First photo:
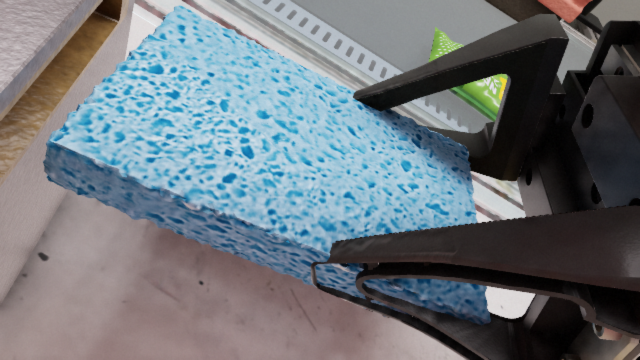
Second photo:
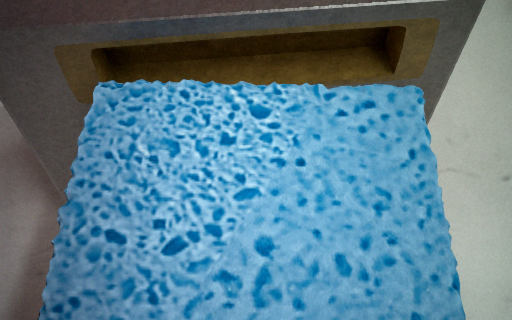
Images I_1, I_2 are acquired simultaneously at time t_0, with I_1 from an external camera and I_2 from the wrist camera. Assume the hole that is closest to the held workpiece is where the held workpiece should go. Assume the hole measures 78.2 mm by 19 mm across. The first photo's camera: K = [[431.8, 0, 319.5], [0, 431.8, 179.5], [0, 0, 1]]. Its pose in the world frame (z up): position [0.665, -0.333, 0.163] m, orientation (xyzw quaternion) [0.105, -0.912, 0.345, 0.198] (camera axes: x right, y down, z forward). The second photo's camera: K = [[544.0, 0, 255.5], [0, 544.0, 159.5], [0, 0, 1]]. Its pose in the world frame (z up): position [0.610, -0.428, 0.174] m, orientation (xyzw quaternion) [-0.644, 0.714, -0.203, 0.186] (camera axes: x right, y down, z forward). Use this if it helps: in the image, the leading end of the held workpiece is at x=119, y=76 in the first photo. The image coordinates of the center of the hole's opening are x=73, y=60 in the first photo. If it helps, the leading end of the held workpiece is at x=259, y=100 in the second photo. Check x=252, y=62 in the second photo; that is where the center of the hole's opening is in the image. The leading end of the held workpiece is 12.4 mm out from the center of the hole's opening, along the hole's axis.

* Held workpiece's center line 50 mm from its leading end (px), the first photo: x=275, y=146
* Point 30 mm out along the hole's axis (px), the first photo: x=178, y=100
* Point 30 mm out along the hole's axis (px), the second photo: x=265, y=162
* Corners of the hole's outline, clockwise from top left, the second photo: x=87, y=47, x=410, y=24, x=393, y=75, x=106, y=97
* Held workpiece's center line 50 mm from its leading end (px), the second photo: x=255, y=300
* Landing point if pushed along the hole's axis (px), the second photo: x=254, y=62
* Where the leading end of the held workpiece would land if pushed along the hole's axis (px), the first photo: x=74, y=59

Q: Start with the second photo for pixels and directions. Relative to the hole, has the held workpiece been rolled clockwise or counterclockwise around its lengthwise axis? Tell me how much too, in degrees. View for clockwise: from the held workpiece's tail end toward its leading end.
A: 0°

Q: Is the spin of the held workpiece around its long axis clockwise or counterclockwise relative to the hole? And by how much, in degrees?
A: 0°

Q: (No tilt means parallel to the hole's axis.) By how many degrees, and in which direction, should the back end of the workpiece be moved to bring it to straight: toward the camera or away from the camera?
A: 2°, away from the camera

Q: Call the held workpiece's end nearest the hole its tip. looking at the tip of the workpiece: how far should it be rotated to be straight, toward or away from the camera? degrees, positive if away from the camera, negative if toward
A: -2°

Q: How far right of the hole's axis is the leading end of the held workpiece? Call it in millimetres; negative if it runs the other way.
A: +0.5

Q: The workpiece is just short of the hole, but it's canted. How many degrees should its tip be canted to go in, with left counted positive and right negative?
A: +7°

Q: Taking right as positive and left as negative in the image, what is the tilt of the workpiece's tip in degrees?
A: 7°
